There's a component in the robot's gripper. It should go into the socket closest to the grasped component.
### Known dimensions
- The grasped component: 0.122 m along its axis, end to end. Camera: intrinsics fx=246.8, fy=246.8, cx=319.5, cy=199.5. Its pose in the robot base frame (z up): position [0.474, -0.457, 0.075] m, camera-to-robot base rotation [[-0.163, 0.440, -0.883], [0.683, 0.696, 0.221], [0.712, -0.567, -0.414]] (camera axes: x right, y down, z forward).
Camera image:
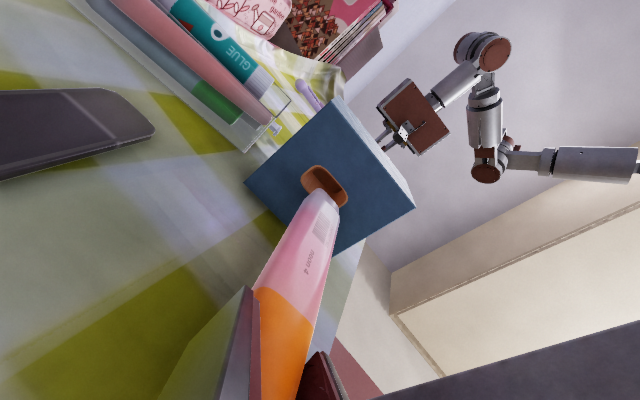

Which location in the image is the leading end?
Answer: x=325, y=201
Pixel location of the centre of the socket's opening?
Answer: x=324, y=189
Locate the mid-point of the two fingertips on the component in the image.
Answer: x=263, y=352
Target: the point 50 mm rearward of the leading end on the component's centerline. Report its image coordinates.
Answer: x=306, y=249
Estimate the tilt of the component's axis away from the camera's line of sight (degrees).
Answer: 29 degrees
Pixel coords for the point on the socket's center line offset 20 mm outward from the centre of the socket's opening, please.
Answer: x=319, y=202
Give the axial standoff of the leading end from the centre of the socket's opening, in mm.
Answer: 6.9 mm
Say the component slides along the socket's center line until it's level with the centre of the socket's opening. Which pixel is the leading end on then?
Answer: x=326, y=197
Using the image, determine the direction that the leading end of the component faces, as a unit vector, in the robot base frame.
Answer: [-1.00, 0.01, 0.04]
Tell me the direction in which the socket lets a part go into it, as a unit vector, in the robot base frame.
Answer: [-1.00, 0.00, 0.00]
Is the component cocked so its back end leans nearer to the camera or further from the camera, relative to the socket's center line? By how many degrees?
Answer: Further, 1 degree
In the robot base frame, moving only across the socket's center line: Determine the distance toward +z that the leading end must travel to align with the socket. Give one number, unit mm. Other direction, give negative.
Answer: +2.7
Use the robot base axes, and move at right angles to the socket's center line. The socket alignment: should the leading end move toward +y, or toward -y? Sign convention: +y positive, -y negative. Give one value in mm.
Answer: -5.3
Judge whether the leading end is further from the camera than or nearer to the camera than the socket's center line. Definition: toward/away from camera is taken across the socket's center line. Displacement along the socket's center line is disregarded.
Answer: Further
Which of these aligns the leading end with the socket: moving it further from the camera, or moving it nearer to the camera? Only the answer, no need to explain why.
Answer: Nearer
